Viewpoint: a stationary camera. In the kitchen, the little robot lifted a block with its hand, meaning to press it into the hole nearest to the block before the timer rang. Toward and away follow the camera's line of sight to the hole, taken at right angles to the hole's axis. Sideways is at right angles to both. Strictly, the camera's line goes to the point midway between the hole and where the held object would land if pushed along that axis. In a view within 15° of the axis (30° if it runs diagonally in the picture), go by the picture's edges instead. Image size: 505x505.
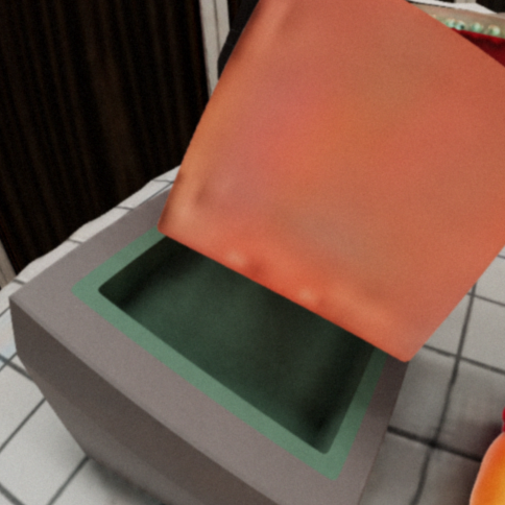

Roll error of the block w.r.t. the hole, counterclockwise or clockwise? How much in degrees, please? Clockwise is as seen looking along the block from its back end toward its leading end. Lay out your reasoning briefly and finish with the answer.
Across its leading end, its midline runs from (200, 193) to (397, 301)
Matched to the hole, that would run from (208, 189) to (397, 310)
So it's rolled about 11° counterclockwise
=> 11° counterclockwise

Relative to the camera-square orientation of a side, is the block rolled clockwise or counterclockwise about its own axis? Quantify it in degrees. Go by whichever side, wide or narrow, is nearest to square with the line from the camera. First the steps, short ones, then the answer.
Across its leading end, its midline runs from (200, 193) to (397, 301)
Square to the camera, that would run from (204, 191) to (397, 306)
So it's rolled about 5° counterclockwise
=> 5° counterclockwise

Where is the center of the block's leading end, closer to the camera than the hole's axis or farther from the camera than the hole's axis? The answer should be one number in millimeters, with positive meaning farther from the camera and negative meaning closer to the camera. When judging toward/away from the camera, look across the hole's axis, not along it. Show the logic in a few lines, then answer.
Leading end at (302, 246), hole at (270, 294)
Gap along the axis ≈ 9.9 mm
Pushed straight in, it lands at (288, 268)
Its miss has a component of 31.5 px farther from the camera
Scale that way ≈ 2.15 px/mm
Offset = 31.5 / 2.15 = 14.7 mm
=> +14.7

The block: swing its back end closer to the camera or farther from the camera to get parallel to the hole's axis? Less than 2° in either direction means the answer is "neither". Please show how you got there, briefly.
If it were straight, the block would be seen about 55° from end-on
It's seen about 69° from end-on
Its back end leans 69 - 55 = 14° farther from the camera, so its leading end points closer to the camera
=> Closer

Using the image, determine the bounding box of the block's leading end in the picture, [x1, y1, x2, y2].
[152, 170, 407, 367]

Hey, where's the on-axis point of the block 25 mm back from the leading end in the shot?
(344, 176)

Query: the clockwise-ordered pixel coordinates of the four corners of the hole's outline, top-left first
(95, 289), (234, 188), (393, 301), (326, 458)

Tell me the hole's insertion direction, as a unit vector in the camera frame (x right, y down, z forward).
[-0.41, 0.54, 0.74]

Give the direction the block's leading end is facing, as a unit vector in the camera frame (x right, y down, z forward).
[-0.45, 0.70, 0.56]

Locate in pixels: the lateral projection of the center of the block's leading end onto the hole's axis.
(285, 272)

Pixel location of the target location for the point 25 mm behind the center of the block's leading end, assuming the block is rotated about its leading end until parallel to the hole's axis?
(343, 183)

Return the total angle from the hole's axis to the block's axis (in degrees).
14
